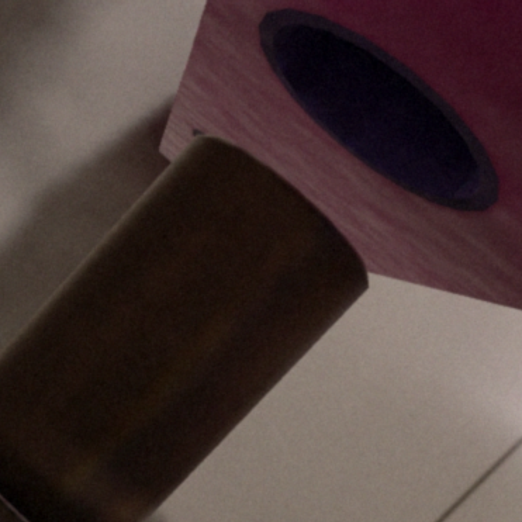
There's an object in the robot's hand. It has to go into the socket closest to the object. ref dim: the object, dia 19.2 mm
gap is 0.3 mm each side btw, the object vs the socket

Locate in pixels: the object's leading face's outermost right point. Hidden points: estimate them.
(373, 282)
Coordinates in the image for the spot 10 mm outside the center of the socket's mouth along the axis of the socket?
(283, 211)
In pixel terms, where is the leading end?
(285, 205)
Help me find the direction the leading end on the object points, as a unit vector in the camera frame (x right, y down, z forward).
[0.67, -0.74, -0.08]
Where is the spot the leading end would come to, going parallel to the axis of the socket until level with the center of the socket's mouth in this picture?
(360, 122)
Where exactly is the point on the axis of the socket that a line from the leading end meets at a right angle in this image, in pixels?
(290, 203)
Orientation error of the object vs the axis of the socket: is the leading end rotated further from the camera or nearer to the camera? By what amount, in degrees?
Further, 1 deg
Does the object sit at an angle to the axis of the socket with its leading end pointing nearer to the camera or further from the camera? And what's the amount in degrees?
Further, 1 deg
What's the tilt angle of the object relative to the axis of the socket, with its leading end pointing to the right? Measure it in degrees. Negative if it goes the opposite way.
+1
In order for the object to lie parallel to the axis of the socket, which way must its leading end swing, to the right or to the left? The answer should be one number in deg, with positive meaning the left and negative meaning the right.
+1
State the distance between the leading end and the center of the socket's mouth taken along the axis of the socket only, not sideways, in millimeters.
9.2 mm
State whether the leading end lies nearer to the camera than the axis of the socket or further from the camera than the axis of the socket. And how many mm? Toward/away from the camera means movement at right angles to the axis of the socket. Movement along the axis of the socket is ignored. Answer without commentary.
Further, 2.5 mm
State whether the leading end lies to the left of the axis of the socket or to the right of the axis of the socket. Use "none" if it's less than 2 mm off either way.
none
